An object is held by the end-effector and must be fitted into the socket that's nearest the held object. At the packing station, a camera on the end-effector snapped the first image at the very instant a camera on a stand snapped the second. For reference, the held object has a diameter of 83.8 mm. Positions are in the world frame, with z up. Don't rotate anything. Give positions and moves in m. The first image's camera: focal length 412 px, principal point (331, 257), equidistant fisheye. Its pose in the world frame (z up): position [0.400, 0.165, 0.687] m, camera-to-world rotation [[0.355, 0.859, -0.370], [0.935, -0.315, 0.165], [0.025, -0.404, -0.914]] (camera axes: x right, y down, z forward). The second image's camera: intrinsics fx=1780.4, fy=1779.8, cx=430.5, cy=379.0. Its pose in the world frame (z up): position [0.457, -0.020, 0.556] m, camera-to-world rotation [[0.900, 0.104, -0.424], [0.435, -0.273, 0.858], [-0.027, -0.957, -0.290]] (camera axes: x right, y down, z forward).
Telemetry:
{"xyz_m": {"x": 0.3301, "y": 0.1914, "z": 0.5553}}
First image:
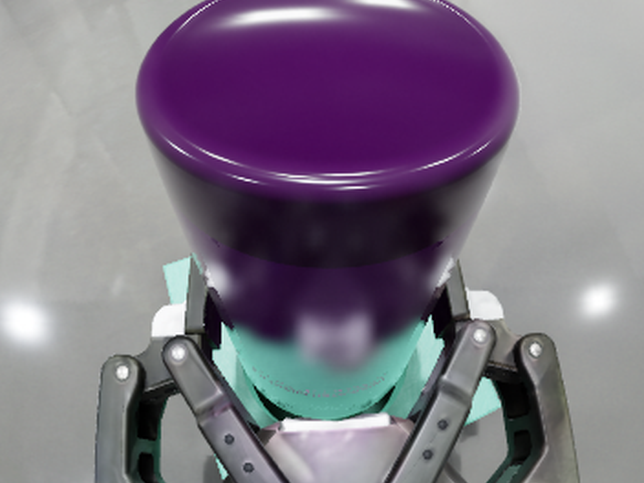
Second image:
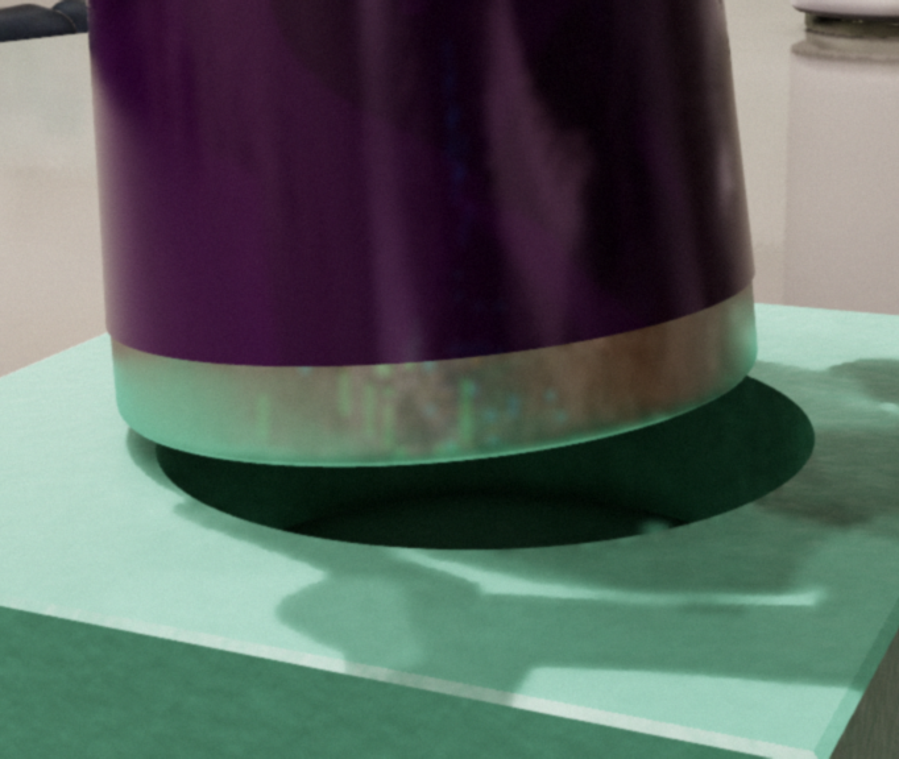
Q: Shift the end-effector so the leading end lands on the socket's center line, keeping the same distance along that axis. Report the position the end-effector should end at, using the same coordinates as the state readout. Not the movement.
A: {"x": 0.3377, "y": 0.1891, "z": 0.5553}
